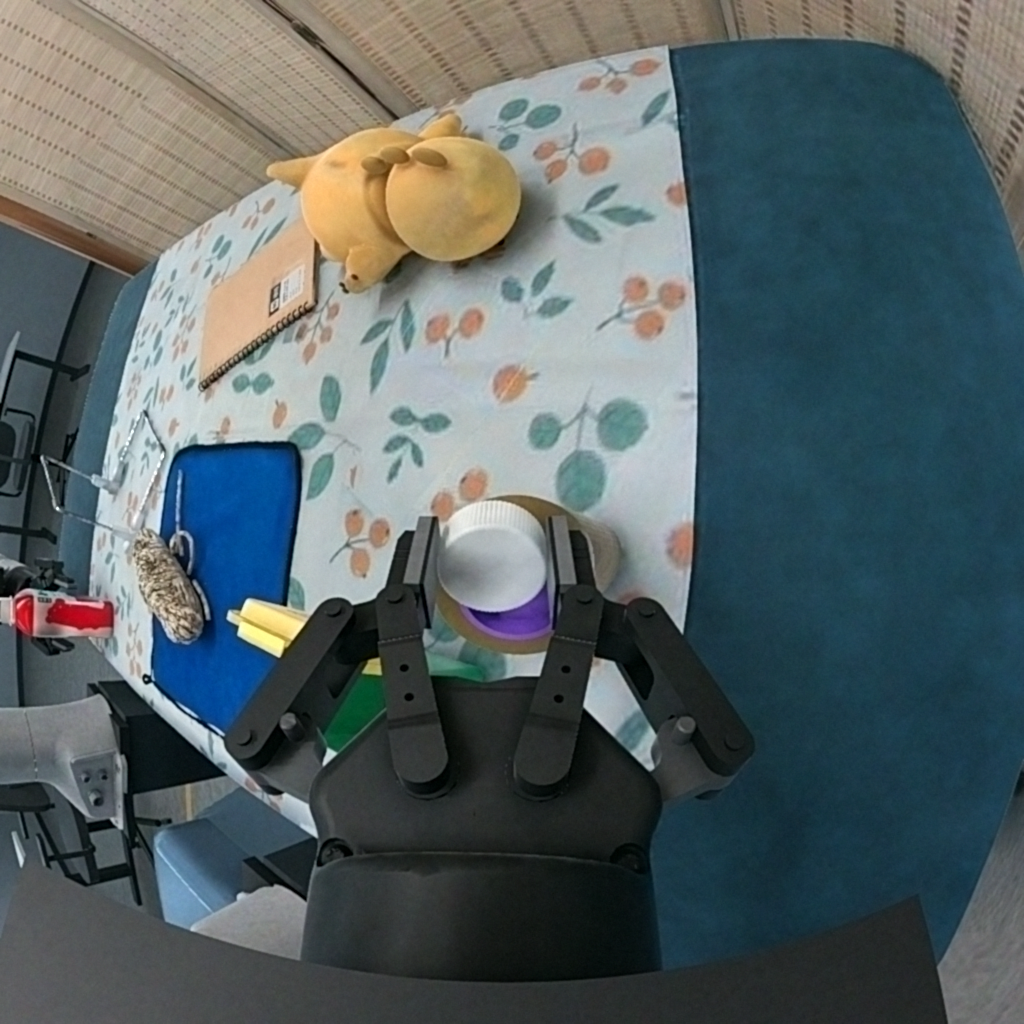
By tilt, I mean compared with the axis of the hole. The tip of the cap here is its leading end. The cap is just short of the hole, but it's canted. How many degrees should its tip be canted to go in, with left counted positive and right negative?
-6.0°

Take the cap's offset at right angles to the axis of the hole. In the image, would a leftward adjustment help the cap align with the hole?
No

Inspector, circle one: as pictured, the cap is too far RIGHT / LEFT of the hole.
Left

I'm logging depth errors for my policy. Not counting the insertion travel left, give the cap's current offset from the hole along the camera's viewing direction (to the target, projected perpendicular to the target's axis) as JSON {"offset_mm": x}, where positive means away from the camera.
{"offset_mm": -27.5}
